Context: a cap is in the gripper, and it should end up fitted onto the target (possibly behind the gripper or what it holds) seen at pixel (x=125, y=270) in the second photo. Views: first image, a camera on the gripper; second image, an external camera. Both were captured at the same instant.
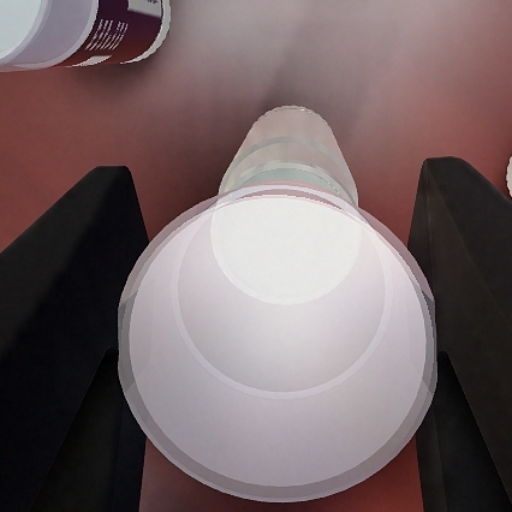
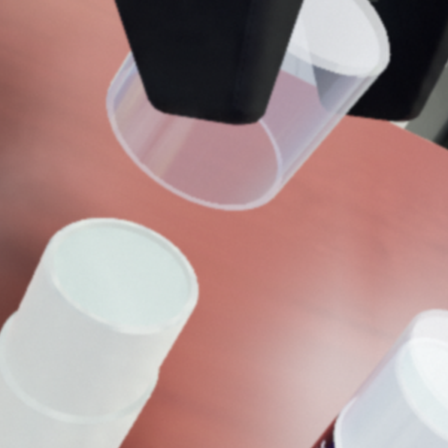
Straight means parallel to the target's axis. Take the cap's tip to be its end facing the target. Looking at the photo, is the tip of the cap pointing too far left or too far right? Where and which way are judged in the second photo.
It's pointing too far left.
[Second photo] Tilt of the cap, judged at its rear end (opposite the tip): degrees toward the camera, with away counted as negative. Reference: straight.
7°
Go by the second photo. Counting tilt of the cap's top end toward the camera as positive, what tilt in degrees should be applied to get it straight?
-7°
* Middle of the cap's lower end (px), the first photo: [279, 292]
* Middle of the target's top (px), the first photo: [285, 235]
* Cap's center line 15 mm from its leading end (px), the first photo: [276, 322]
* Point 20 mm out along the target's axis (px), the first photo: [282, 277]
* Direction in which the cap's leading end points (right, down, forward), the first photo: [0.12, -0.13, 0.98]
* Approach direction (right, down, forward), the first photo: [0.12, -0.29, 0.95]
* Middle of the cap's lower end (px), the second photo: [200, 133]
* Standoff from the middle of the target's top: 2.63 cm
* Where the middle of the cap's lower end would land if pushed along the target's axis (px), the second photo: [128, 272]
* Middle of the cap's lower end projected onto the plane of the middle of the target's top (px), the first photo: [283, 232]
